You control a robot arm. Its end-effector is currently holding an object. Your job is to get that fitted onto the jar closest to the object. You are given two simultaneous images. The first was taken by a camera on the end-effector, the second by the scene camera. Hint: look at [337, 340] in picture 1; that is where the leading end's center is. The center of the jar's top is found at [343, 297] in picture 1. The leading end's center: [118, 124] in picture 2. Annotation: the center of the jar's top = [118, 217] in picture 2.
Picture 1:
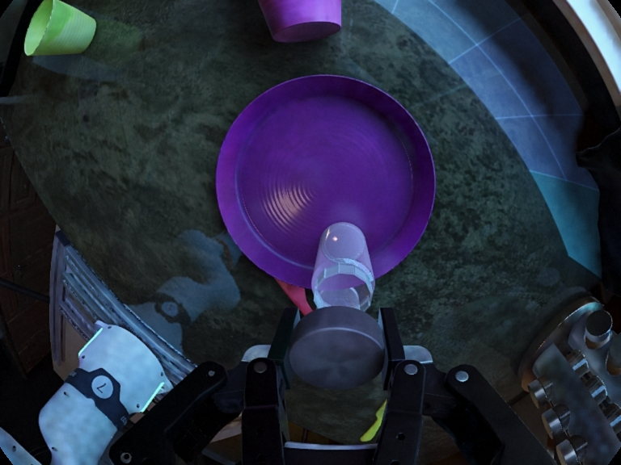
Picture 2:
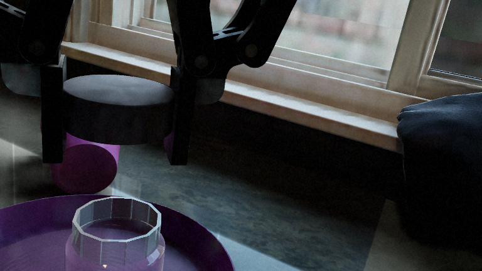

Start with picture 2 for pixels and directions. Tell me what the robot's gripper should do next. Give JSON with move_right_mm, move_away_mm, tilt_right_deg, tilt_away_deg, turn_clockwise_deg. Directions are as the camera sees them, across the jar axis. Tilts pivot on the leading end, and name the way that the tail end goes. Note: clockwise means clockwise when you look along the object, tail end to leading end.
{"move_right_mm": 2.4, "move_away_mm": -2.5, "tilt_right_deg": 1, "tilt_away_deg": 1, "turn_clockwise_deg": 0}
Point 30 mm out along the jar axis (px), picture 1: [342, 329]
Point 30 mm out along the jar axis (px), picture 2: [123, 153]
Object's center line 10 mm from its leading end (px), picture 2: [119, 100]
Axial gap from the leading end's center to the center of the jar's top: 41.5 mm
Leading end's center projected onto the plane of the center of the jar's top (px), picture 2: [113, 214]
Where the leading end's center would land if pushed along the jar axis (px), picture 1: [339, 293]
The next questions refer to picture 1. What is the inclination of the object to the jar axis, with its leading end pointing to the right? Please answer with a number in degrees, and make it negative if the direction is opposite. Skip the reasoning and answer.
1
